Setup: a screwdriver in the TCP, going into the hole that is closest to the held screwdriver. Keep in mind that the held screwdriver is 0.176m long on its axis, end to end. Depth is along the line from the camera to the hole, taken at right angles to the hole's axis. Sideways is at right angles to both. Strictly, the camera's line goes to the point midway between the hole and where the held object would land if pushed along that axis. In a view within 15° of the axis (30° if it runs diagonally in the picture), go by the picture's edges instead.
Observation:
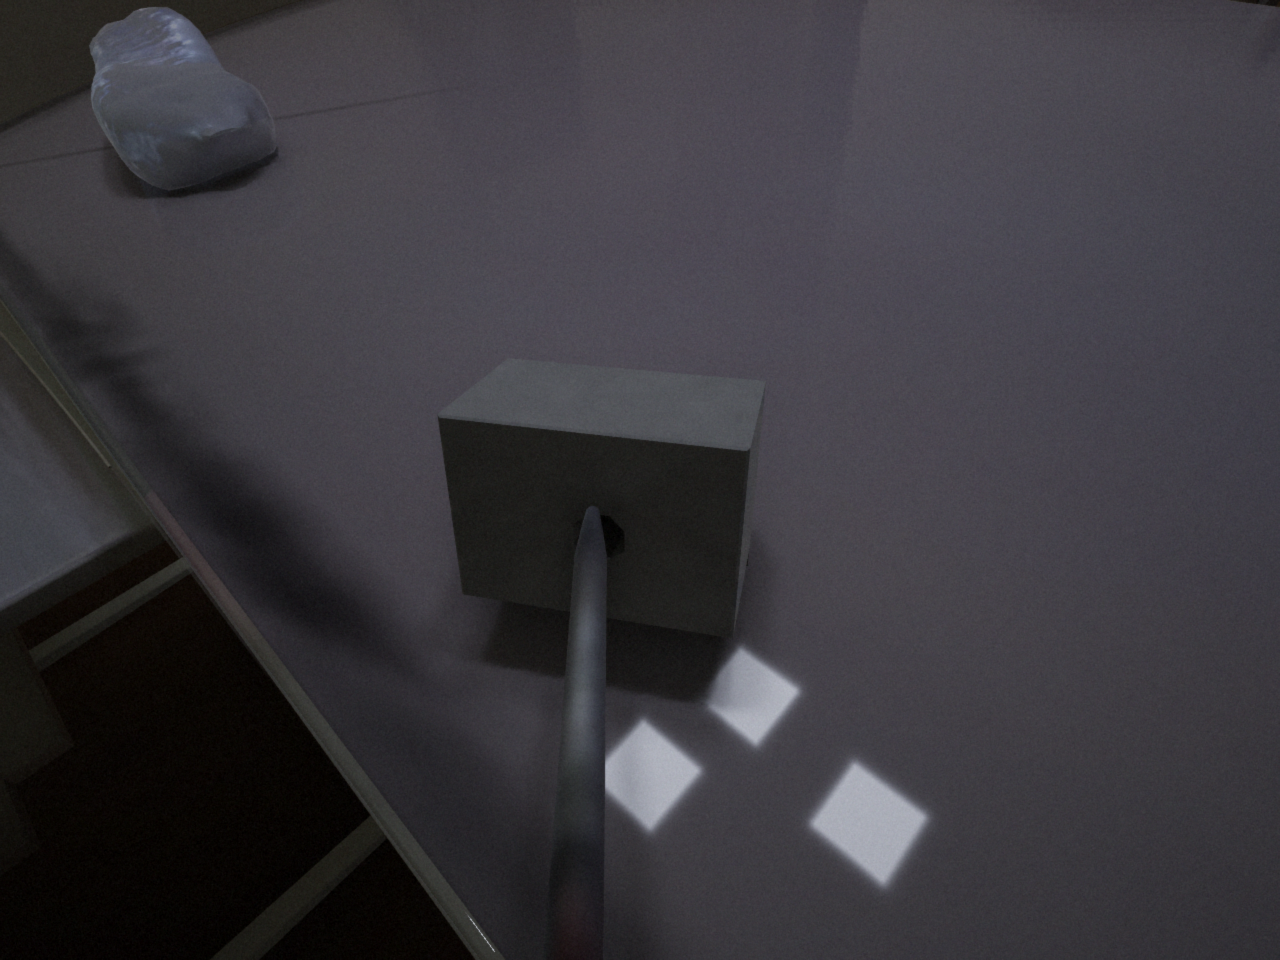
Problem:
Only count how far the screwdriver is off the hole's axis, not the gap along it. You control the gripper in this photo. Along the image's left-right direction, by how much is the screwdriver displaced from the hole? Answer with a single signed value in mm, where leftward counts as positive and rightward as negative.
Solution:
+4 mm
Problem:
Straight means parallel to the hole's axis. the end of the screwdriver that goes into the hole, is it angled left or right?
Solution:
left
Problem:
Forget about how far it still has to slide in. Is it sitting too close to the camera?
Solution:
Yes
